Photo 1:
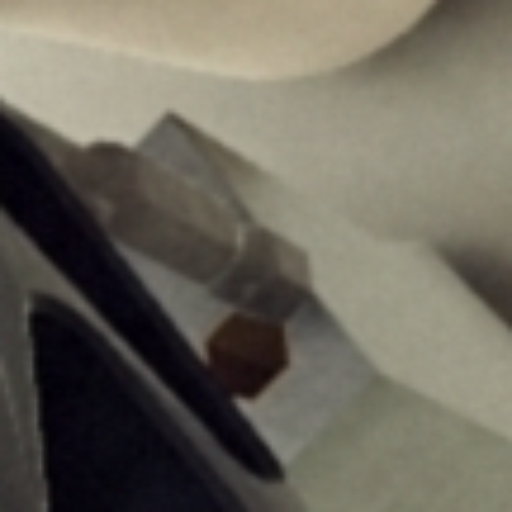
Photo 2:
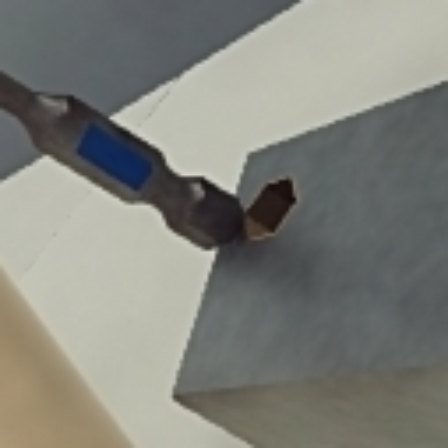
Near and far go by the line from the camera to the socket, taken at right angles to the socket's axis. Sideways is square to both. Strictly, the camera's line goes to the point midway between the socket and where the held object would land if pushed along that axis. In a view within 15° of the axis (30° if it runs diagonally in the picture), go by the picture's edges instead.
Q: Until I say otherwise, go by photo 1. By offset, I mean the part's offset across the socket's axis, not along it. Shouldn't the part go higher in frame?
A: No

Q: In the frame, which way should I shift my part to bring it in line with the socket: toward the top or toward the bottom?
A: bottom
